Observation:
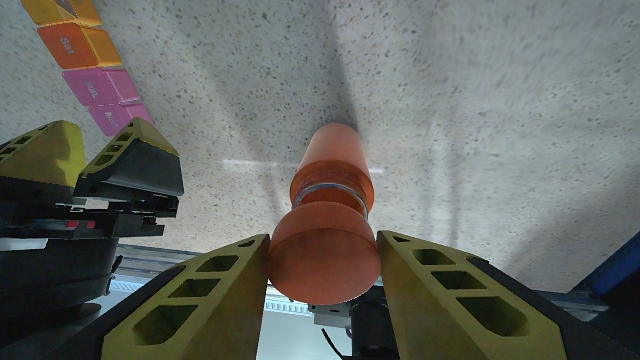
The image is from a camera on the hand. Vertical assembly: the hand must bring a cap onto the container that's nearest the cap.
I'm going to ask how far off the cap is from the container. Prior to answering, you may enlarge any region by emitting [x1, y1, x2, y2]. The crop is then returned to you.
[230, 120, 410, 300]
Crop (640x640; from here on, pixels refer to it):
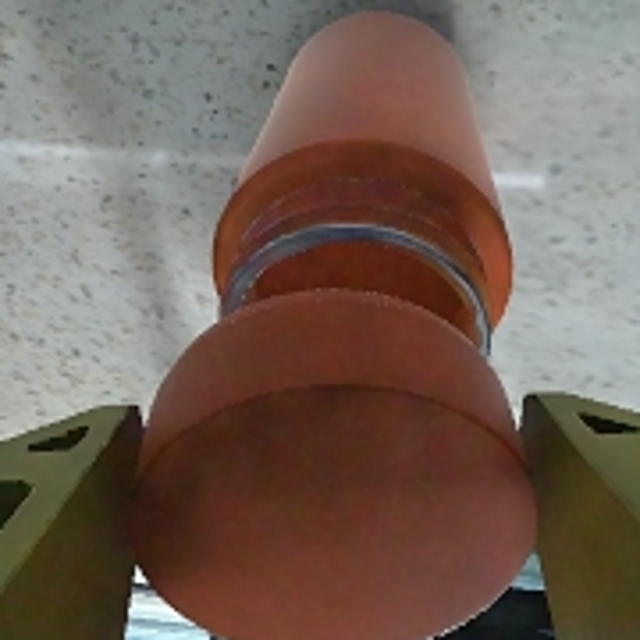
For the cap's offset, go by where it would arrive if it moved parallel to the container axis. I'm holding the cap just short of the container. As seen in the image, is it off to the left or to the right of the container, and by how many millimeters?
To the left, 2 mm
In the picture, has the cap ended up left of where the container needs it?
Yes
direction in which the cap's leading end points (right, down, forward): [-0.02, -0.47, 0.88]
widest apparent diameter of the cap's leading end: 344 px
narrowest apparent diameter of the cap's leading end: 252 px
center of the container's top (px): [352, 345]
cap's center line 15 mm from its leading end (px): [333, 519]
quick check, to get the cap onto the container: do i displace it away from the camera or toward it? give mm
toward the camera, 9 mm
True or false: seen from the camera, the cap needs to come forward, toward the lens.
True
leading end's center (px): [329, 430]
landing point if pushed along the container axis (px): [335, 385]
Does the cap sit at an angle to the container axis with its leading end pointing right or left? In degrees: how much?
left, 7°
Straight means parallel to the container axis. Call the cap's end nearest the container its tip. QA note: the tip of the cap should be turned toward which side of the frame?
Right
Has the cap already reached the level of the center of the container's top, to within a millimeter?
no
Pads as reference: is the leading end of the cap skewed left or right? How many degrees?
left, 1°
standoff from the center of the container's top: 9 mm
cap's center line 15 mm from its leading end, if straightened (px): [318, 520]
